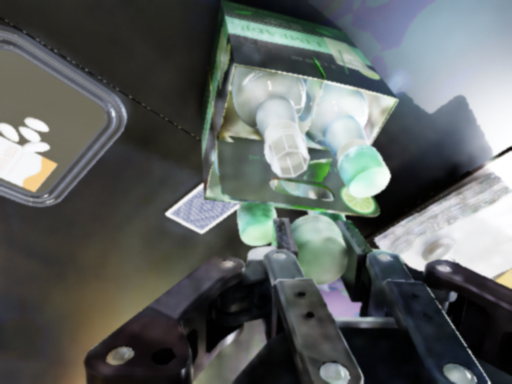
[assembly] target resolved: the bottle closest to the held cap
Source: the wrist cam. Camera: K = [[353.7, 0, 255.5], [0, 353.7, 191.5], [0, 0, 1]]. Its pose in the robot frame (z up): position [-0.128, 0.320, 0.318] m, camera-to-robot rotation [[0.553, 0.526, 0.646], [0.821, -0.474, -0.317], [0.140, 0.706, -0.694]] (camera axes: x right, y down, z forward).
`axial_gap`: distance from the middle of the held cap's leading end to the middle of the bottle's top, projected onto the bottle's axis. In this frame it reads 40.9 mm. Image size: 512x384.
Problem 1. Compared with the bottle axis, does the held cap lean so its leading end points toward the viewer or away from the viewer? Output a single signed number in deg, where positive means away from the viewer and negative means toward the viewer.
+22
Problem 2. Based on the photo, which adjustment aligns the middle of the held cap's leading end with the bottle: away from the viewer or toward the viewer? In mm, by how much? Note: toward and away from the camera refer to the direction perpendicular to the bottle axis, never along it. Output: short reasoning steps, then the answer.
Leading end at (312, 237), bottle at (290, 163)
Gap along the axis ≈ 40.9 mm
Pushed straight on, it lands at (293, 178)
Its miss has a component of 14.7 px away from the viewer
Scale that way ≈ 1.33 px/mm
Offset = 14.7 / 1.33 = 11.1 mm
Answer: 11.1 mm toward
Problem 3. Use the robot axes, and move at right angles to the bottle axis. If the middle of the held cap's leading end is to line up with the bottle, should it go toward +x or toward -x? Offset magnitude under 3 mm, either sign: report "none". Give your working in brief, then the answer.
Move to the right ≈ 0.8 mm, along [0.29, 0.96, 0.00]
Move away from the viewer ≈ -11.1 mm, along [0.96, -0.29, 0.00]
x: 0.8 × 0.29 + -11.1 × 0.96 = -10.4 mm
Answer: -x
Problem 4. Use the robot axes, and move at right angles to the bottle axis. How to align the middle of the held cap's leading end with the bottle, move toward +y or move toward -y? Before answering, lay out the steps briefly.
Move to the right ≈ 0.8 mm, along [0.29, 0.96, 0.00]
Move away from the viewer ≈ -11.1 mm, along [0.96, -0.29, 0.00]
y: 0.8 × 0.96 + -11.1 × -0.29 = 4.0 mm
Answer: +y
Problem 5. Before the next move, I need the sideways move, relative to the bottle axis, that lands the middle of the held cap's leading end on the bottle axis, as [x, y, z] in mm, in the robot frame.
[-10.4, 4.0, 0.0]
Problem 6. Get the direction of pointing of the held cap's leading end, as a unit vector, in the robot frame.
[0.36, -0.10, -0.93]
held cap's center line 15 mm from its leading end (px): (317, 255)
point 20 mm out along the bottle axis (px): (299, 190)
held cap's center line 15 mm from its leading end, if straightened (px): (320, 264)
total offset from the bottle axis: 11.1 mm
